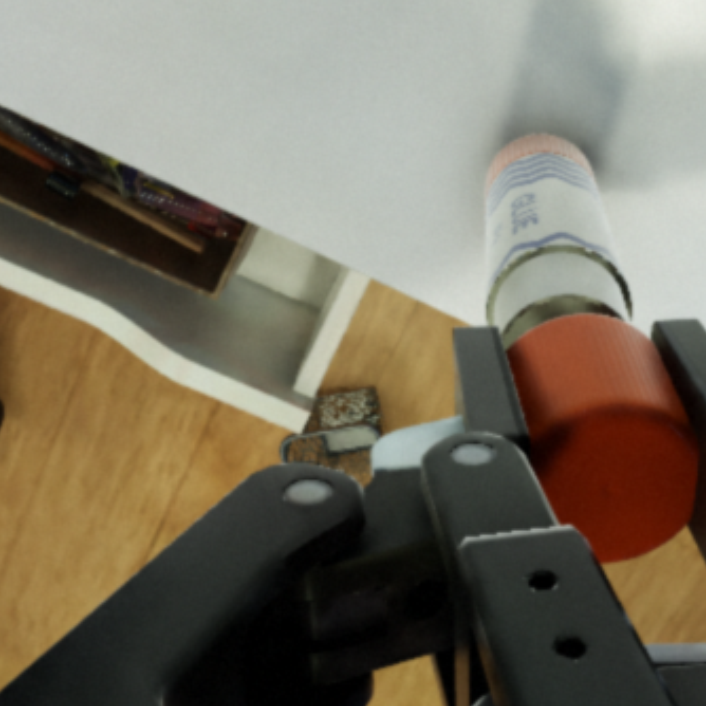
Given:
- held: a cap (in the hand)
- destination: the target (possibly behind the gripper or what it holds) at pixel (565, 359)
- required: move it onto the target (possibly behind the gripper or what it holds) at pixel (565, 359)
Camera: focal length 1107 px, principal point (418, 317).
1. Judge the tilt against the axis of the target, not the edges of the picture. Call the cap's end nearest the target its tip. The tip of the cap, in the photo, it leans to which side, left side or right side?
left

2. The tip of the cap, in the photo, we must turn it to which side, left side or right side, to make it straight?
right

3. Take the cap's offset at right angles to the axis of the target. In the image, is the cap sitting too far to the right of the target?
Yes

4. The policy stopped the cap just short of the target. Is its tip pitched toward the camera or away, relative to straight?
Its tip is pitched toward the camera.

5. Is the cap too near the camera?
Yes
